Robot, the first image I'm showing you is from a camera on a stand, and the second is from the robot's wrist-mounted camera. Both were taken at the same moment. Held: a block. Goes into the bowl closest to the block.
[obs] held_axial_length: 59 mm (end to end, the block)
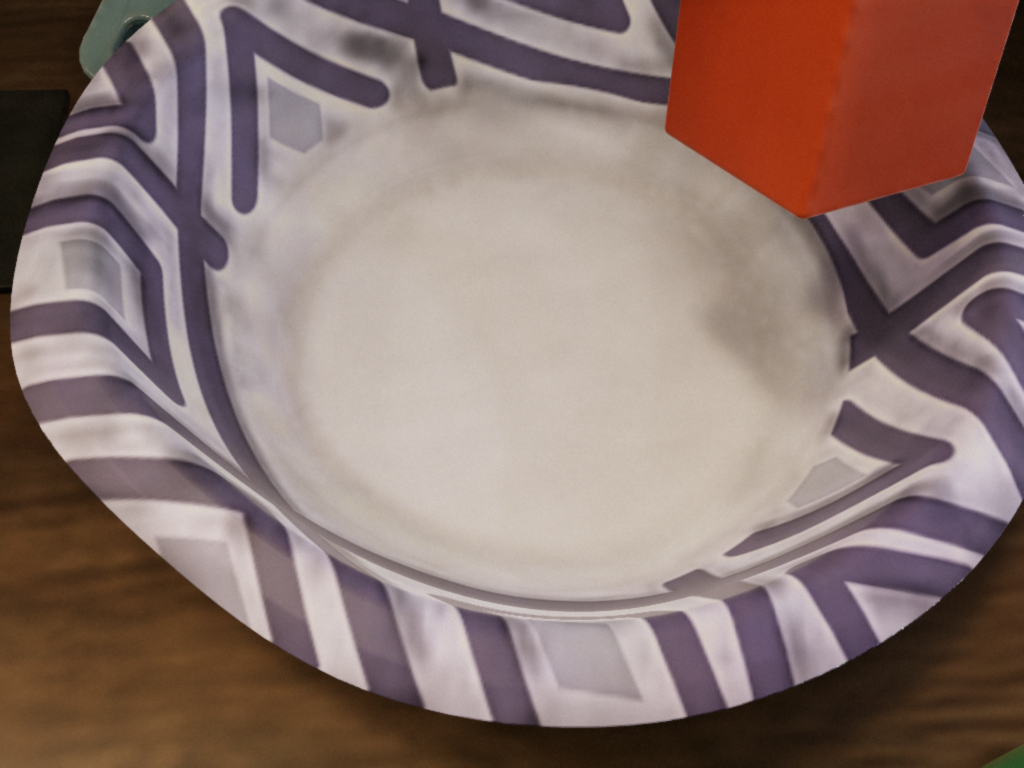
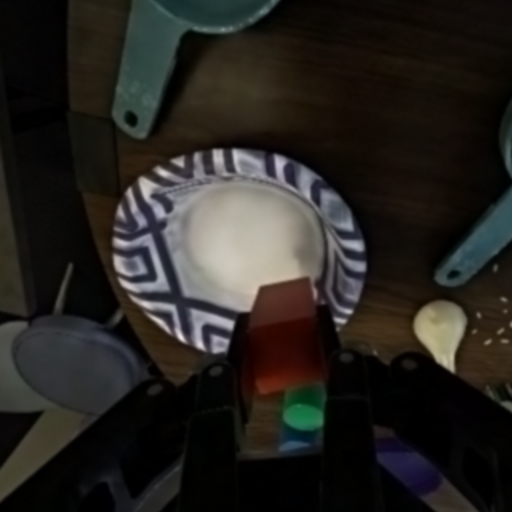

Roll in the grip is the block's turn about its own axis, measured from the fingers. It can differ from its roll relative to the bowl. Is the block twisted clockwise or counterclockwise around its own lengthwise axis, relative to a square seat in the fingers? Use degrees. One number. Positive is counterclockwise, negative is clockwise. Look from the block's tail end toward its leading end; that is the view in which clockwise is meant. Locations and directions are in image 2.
+7
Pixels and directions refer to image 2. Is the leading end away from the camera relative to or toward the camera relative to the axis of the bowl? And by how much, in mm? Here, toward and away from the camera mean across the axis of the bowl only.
2.5 mm away
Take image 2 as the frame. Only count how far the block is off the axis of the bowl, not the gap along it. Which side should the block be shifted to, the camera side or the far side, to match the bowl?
The camera side, 2.5 mm.
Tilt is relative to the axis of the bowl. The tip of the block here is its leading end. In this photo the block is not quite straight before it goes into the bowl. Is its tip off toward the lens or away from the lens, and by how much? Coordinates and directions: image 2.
Away from the lens, 20°
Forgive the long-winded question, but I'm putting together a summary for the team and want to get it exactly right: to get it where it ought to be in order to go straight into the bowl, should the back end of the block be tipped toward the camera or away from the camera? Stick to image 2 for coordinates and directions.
Away
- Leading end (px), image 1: (809, 155)
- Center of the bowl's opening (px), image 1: (555, 200)
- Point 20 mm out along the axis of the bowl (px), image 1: (569, 96)
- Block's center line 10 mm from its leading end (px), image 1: (824, 85)
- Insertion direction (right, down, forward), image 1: [-0.06, 0.54, 0.84]
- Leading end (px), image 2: (289, 305)
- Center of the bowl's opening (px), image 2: (237, 274)
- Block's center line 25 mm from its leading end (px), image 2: (288, 322)
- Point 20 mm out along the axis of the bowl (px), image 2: (229, 295)
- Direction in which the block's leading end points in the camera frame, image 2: [0.01, -0.19, 0.98]
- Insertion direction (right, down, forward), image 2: [0.08, -0.51, 0.86]
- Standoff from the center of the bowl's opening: 12.8 mm
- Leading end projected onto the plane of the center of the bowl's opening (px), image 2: (291, 291)
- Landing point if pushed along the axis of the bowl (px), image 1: (784, 217)
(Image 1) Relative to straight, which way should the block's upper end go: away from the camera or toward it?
Its upper end should go toward the camera.
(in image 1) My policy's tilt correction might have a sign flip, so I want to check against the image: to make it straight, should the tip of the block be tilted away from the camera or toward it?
The tip should be tilted away from the camera.
